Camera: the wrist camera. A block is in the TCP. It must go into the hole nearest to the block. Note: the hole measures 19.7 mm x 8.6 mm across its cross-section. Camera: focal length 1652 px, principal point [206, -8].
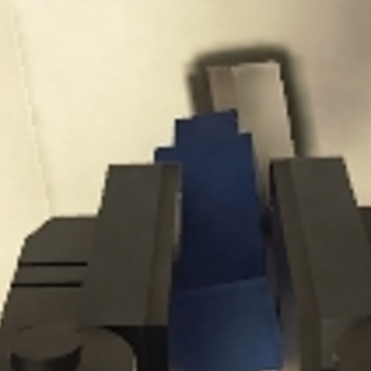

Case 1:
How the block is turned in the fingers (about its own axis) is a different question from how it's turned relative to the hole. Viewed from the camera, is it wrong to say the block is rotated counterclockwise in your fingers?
No

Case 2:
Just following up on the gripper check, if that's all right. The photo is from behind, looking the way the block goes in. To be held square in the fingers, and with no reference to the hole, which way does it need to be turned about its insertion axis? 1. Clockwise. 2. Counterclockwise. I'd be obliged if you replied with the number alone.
1

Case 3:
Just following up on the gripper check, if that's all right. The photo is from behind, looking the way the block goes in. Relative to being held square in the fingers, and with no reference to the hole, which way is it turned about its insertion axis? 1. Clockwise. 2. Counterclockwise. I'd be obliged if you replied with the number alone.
2

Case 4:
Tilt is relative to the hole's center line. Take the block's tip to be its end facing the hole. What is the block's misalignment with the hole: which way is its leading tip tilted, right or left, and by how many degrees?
Left, 15 degrees

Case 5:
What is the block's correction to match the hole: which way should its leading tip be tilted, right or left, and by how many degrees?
Right, 15 degrees

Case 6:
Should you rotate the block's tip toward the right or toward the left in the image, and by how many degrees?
Toward the right, 15°

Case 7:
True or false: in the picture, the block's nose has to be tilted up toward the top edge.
False
